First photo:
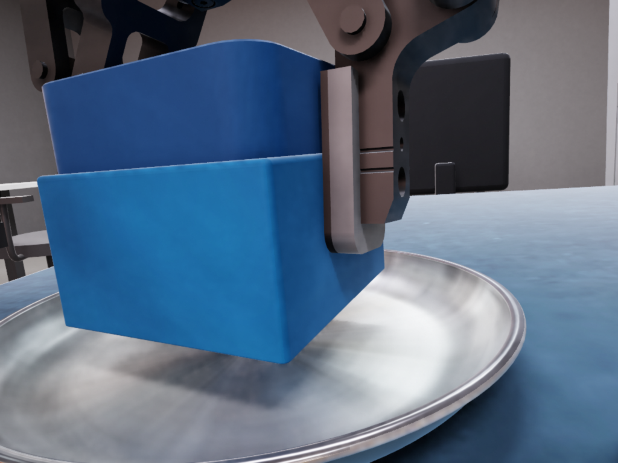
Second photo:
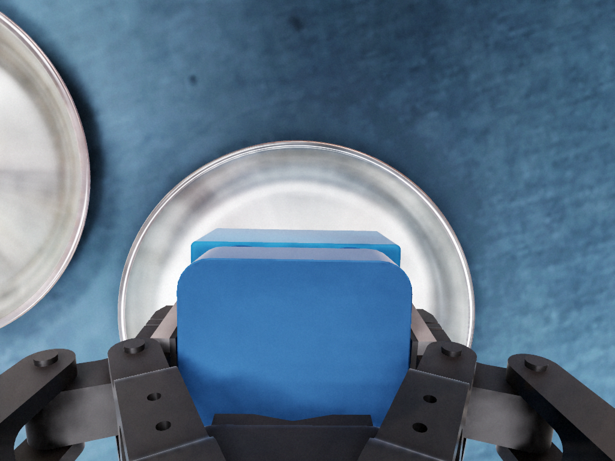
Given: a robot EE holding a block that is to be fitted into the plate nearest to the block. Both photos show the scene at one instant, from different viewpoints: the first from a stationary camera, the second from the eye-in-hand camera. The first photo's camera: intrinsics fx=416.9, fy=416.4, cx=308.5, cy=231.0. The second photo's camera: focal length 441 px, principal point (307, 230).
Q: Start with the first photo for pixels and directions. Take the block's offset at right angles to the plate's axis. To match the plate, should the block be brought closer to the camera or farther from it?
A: Farther

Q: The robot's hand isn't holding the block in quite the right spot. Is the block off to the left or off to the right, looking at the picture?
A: It's off to the left.

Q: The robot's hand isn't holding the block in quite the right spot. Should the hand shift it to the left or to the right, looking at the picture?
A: It should shift it to the right.

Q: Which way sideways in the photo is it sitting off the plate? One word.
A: left
